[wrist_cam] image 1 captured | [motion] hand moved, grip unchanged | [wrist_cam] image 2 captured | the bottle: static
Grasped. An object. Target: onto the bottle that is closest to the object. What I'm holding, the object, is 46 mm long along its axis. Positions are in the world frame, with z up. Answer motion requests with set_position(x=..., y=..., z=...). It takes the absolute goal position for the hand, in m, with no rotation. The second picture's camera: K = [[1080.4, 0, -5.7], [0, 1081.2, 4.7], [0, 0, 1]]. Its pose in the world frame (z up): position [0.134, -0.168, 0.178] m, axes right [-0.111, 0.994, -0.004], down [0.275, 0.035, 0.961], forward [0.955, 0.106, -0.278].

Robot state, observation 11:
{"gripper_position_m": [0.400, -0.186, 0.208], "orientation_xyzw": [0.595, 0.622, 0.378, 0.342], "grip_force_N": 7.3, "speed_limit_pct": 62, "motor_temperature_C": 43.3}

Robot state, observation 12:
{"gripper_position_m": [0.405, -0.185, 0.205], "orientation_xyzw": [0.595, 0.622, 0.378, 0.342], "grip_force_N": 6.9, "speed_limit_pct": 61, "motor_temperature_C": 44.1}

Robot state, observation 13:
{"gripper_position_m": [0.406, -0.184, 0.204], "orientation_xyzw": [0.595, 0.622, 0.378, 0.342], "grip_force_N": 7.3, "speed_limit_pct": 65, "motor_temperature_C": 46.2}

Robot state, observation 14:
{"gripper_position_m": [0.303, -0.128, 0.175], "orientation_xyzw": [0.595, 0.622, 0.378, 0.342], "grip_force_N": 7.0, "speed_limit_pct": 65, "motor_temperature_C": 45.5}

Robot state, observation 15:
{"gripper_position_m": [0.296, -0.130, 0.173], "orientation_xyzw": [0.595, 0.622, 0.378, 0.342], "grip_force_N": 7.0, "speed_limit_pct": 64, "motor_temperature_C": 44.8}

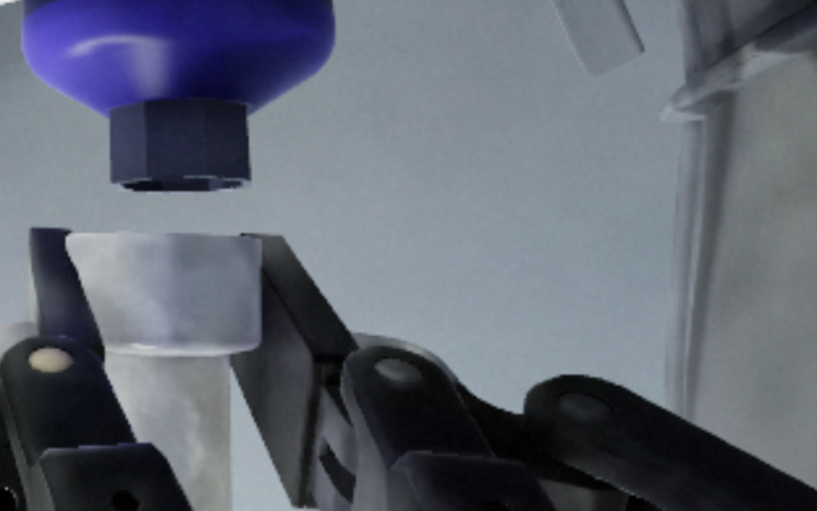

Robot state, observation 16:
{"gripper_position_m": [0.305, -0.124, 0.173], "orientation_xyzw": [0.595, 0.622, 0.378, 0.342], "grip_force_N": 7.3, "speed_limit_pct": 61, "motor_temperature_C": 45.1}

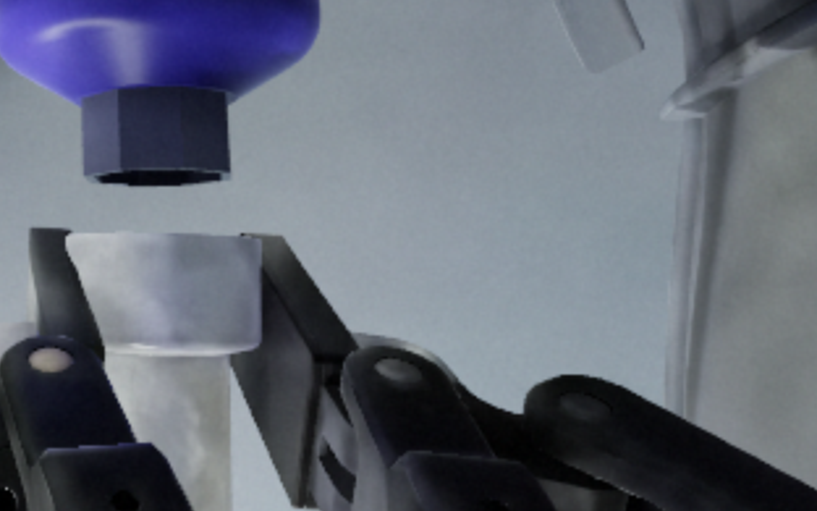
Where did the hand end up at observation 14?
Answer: [0.303, -0.128, 0.175]
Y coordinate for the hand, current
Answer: -0.124 m
